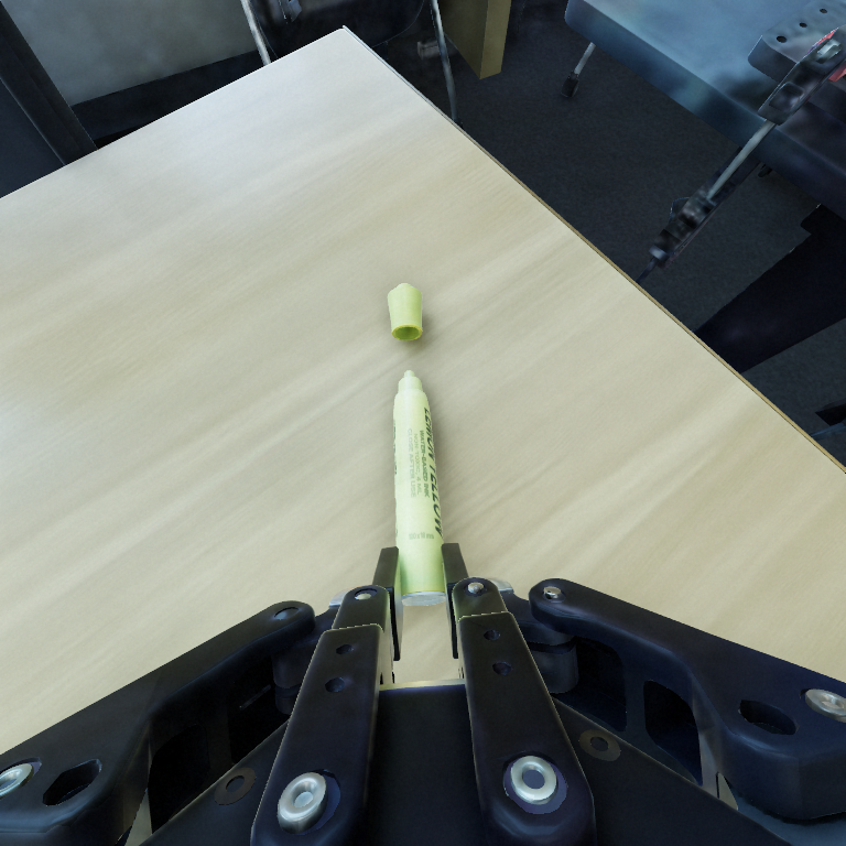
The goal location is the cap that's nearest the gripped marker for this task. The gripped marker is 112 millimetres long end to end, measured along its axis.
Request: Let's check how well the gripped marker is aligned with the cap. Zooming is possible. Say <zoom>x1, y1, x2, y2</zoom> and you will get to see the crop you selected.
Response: <zoom>320, 290, 480, 450</zoom>
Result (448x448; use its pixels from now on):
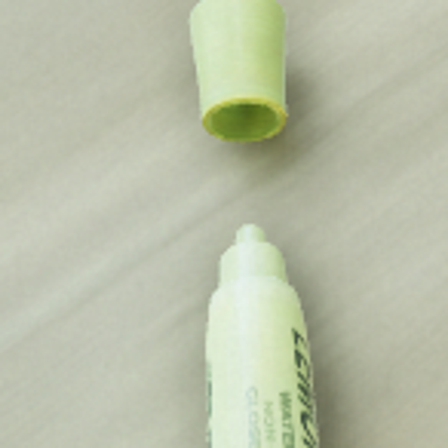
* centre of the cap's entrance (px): (244, 121)
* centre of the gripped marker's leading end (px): (249, 226)
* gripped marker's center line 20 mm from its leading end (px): (254, 307)
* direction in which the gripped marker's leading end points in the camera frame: [-0.07, -0.80, 0.59]
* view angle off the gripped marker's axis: 45.8°
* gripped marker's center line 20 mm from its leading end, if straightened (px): (255, 326)
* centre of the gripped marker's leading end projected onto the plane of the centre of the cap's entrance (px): (244, 145)
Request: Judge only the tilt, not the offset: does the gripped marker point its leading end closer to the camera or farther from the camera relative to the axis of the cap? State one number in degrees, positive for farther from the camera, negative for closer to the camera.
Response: 19.0
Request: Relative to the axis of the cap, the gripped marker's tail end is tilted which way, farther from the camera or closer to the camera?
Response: closer
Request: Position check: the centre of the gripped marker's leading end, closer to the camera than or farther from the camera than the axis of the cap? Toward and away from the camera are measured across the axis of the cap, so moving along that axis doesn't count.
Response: farther
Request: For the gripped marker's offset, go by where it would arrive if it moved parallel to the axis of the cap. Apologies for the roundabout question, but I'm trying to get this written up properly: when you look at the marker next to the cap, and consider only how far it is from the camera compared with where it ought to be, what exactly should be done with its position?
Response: Move it closer to the camera
